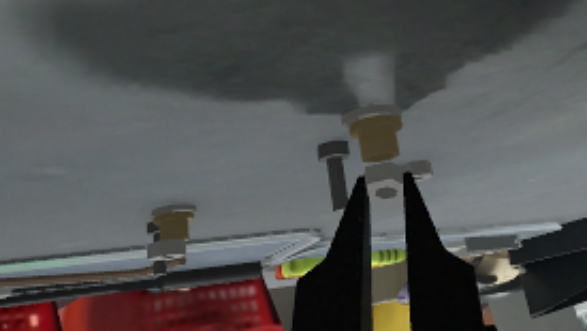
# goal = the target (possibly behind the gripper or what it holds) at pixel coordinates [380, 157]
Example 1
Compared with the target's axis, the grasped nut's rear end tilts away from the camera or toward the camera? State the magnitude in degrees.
Toward, 21°
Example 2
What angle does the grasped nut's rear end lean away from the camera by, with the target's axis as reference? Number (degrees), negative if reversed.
-21
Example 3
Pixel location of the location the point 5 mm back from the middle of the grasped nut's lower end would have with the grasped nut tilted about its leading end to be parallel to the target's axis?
(389, 195)
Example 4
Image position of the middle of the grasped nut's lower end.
(385, 175)
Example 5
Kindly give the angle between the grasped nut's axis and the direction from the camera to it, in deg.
58°
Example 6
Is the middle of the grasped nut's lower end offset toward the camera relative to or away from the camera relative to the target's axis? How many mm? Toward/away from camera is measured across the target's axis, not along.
Hard to tell from this view: somewhere between 4.0 mm toward and 7.0 mm away. I'd look again from closer, or from another side.
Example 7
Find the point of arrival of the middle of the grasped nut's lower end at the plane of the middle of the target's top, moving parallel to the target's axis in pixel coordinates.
(382, 157)
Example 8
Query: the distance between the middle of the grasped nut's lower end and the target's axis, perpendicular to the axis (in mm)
0.3 mm
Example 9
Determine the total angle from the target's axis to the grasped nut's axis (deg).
22°
